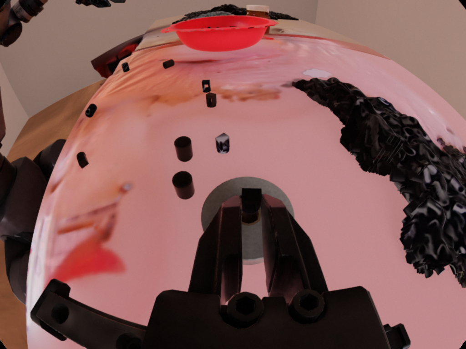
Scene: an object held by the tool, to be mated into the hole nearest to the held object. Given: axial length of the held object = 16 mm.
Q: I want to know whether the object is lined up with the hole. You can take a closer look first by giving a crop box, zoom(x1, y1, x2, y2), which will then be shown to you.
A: zoom(210, 160, 310, 260)
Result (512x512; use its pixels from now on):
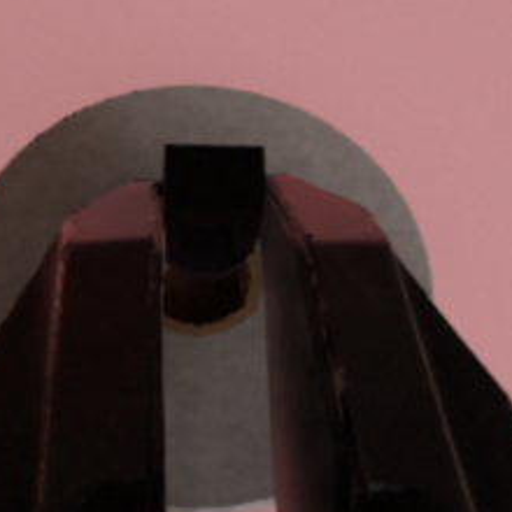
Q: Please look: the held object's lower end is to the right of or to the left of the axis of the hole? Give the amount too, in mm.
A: Right, 0.4 mm
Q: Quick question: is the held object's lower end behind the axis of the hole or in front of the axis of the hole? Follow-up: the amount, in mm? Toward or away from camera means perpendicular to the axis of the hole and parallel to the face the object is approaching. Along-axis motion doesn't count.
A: In front, 2.2 mm
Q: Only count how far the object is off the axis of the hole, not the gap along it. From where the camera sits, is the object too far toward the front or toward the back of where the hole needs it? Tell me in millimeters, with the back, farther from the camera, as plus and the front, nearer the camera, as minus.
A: -2.2 mm
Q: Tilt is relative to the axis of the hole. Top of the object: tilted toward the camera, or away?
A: Toward
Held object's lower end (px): [204, 233]
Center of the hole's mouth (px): [196, 275]
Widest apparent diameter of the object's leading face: 102 px
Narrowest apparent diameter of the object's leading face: 93 px
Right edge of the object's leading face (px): [255, 239]
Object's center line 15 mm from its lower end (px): [214, 181]
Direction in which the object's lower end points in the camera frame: [0.02, 0.49, 0.87]
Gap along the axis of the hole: 15.2 mm
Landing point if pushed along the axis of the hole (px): [198, 291]
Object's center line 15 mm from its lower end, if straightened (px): [212, 161]
